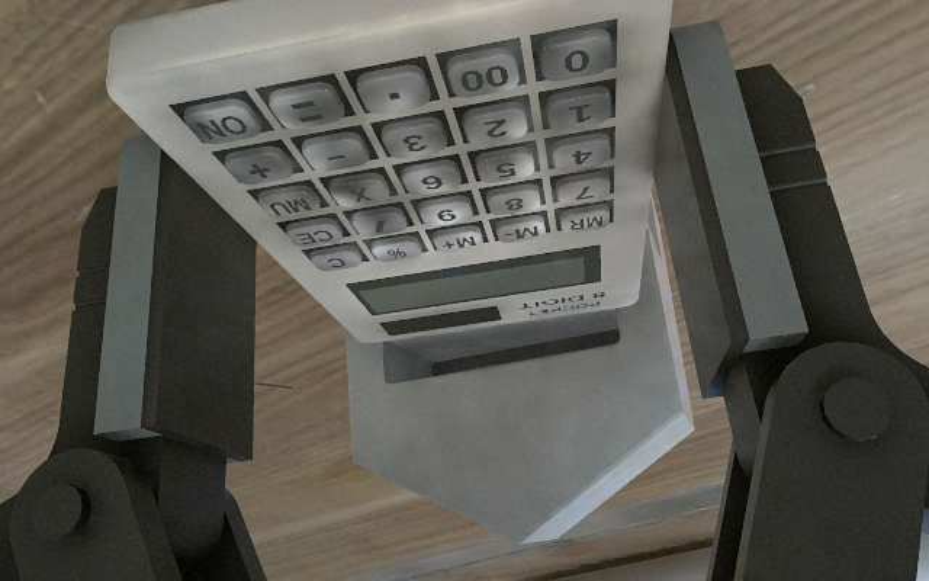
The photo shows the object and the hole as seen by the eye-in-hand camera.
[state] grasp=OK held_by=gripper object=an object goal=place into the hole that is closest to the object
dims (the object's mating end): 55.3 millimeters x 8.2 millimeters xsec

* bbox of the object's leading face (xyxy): [360, 269, 637, 346]
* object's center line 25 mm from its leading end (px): (473,259)
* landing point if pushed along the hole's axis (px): (533,339)
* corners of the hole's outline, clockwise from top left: (381,340), (613,294), (621,343), (384,385)
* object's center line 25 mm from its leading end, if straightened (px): (448,271)
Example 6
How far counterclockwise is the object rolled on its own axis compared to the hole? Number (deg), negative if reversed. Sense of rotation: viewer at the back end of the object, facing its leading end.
0
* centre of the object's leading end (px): (494,308)
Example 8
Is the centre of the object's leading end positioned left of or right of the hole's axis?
right
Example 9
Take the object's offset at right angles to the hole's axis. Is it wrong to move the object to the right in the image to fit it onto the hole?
Yes
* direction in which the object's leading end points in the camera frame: [0.17, 0.35, 0.92]
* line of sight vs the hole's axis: 21°
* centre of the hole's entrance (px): (494,341)
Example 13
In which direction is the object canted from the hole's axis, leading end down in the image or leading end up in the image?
down
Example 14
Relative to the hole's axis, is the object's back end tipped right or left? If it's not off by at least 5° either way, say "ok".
right
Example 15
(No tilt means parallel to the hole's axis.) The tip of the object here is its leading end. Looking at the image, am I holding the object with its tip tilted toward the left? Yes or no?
Yes
